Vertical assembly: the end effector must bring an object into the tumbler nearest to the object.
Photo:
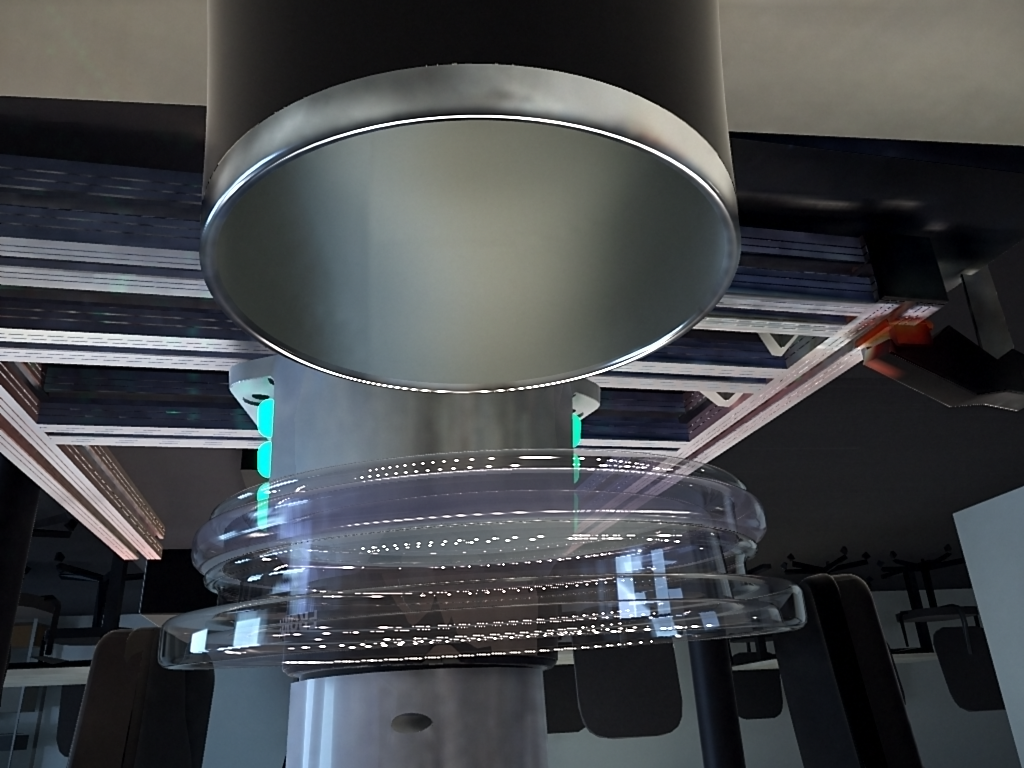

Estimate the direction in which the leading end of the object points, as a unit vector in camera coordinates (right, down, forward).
[-0.06, -0.94, 0.34]
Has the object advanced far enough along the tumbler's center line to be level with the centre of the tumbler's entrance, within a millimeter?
no
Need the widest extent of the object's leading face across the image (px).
535 px
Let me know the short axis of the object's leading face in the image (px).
104 px
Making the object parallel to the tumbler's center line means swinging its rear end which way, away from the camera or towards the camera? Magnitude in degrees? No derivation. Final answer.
towards, 3 degrees
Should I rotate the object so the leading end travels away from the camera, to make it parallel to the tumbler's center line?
yes
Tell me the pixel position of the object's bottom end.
(482, 515)
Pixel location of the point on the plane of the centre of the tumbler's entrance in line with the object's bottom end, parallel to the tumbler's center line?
(475, 296)
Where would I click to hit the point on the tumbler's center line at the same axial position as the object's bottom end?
(482, 514)
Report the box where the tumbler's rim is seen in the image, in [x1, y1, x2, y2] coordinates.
[220, 121, 725, 390]
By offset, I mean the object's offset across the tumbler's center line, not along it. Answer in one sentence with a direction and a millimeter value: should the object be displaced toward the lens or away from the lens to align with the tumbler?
It should be displaced 0.6 mm toward the lens.
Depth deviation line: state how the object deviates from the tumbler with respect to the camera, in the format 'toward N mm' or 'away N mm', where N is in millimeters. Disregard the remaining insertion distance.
away 0.6 mm
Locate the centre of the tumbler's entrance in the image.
(475, 294)
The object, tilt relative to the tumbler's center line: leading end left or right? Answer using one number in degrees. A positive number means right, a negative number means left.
-1
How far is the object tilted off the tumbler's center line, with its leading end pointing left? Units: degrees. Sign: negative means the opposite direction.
1
